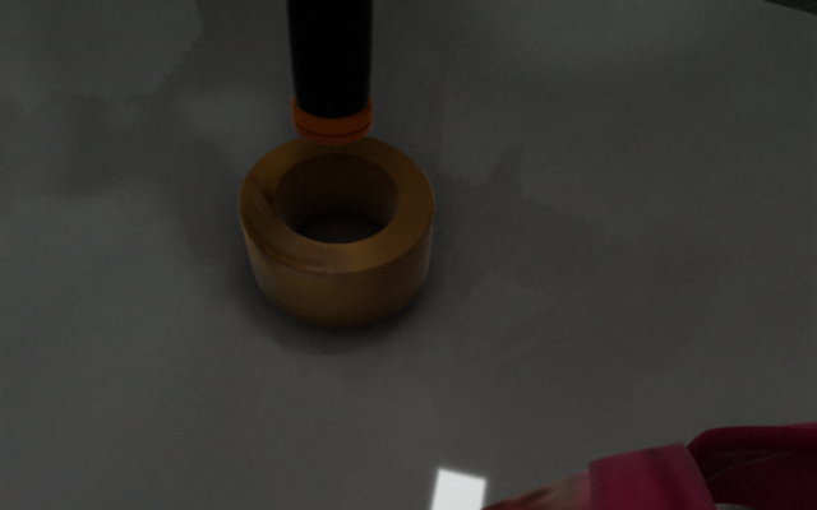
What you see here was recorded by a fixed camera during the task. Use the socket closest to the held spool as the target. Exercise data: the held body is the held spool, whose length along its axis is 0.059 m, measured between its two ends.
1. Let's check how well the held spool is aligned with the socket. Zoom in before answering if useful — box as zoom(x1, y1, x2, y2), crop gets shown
zoom(130, 0, 570, 440)
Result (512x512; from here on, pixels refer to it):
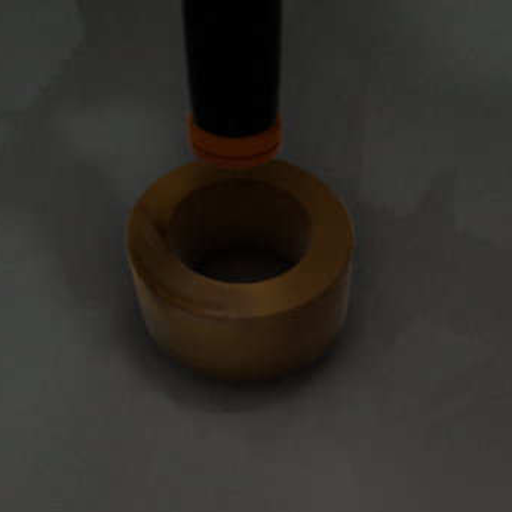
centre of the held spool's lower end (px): (235, 144)
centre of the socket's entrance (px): (241, 228)
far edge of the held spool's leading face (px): (233, 119)
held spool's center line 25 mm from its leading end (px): (232, 16)
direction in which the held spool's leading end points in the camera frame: [-0.06, 0.71, 0.70]
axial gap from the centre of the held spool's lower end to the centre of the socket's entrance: 10 mm
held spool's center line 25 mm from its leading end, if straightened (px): (227, 24)
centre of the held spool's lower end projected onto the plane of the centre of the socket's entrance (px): (238, 183)
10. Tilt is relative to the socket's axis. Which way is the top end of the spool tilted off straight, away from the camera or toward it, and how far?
Away from the camera, 6 degrees
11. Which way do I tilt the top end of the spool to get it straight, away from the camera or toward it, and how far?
Toward the camera, 6 degrees
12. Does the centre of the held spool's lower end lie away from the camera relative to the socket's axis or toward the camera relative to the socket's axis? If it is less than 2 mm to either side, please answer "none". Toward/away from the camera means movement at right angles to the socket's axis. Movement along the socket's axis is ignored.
away
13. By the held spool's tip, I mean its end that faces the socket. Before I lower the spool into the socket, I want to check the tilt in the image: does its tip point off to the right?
No
